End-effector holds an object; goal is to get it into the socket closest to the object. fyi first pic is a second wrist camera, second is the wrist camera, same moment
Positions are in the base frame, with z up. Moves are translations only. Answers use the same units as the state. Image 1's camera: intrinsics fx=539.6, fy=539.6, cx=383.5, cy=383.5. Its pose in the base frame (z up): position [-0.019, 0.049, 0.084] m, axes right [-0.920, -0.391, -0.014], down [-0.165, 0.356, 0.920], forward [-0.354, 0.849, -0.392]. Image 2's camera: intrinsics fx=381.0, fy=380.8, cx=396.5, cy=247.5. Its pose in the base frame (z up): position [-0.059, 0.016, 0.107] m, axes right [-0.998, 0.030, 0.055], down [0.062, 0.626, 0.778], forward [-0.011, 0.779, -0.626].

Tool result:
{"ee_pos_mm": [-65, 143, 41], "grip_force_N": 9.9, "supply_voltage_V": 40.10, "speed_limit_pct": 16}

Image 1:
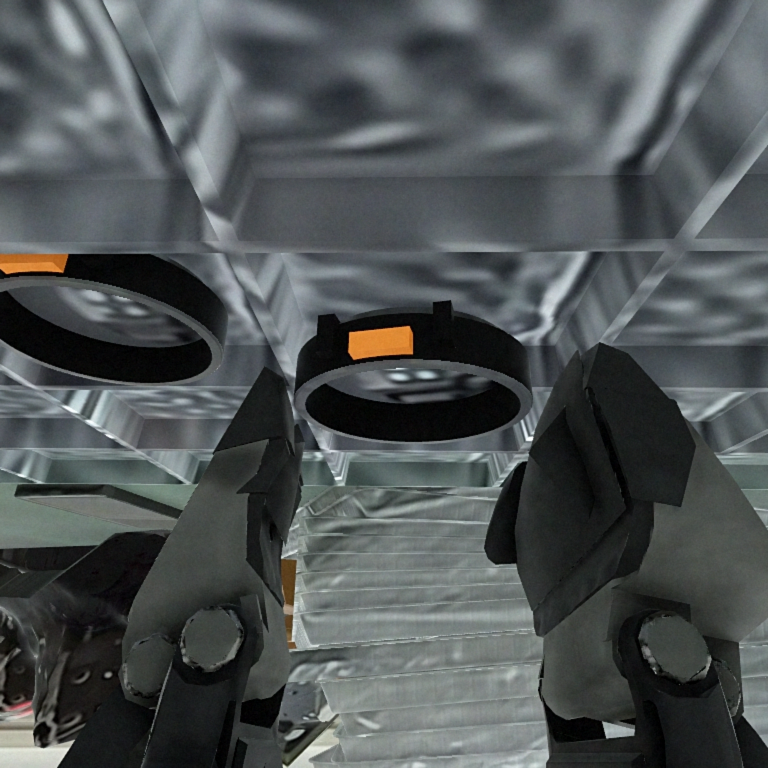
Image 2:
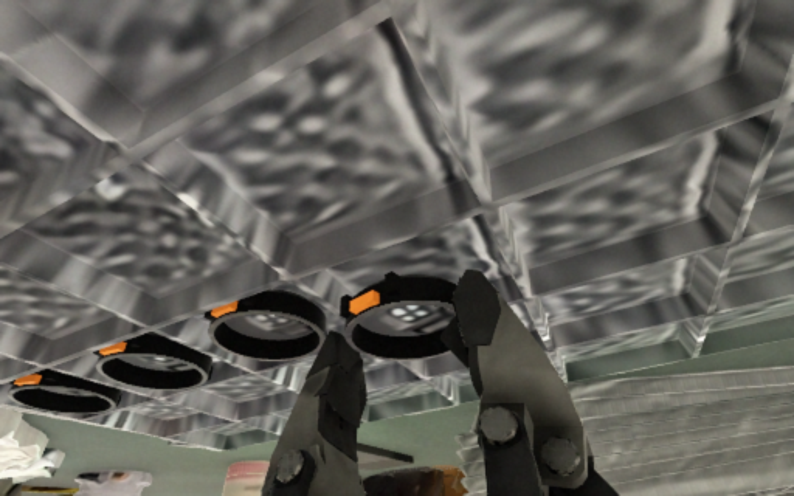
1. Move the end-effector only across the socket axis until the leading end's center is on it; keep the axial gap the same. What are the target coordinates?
[-69, 137, 41]
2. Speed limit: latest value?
16%
